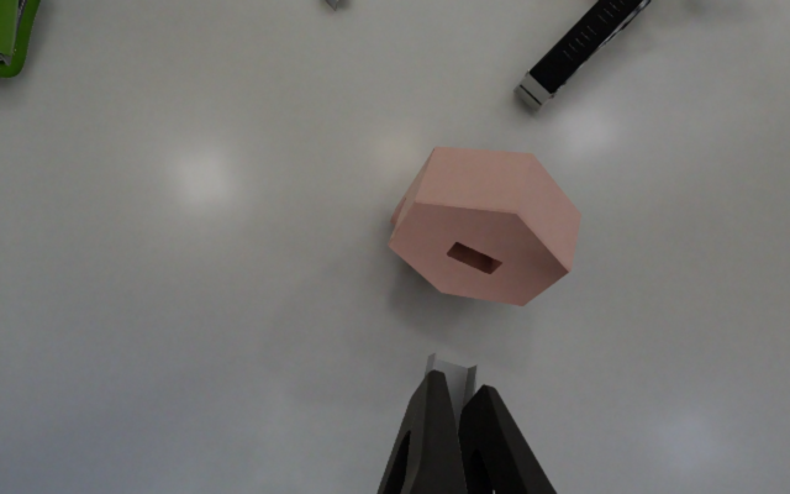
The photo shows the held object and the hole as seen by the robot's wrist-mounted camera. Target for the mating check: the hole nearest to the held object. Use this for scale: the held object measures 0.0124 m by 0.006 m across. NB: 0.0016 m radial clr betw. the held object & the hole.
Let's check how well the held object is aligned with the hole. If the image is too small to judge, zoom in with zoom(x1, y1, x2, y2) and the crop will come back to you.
zoom(360, 150, 610, 400)
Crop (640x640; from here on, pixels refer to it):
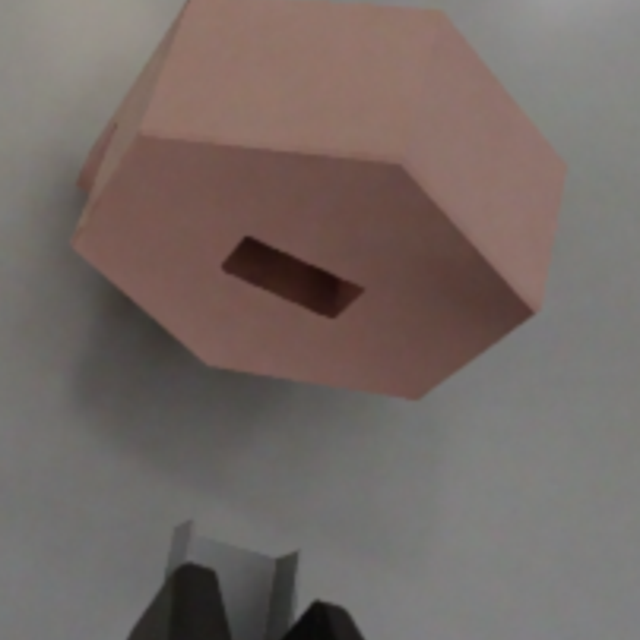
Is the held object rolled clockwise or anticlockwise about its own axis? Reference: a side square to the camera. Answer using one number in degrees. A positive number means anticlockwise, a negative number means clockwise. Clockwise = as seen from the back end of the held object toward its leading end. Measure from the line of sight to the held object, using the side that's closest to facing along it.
-21
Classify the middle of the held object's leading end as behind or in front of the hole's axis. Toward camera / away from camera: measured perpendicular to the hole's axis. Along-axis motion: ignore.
In front
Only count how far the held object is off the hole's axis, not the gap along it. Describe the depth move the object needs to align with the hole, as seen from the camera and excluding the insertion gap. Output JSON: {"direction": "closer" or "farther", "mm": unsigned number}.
{"direction": "farther", "mm": 5.3}
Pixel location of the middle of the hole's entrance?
[290, 279]
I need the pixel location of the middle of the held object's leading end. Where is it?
[237, 540]
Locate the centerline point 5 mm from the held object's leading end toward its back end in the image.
[229, 587]
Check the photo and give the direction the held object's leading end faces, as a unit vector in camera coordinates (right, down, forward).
[0.20, -0.89, 0.42]
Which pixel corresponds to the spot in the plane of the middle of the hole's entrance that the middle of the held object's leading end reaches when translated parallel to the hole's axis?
[316, 261]
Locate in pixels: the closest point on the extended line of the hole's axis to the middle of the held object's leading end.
[211, 551]
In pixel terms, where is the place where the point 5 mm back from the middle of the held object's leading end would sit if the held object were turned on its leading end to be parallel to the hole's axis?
[224, 584]
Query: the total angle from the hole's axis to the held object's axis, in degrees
9 degrees
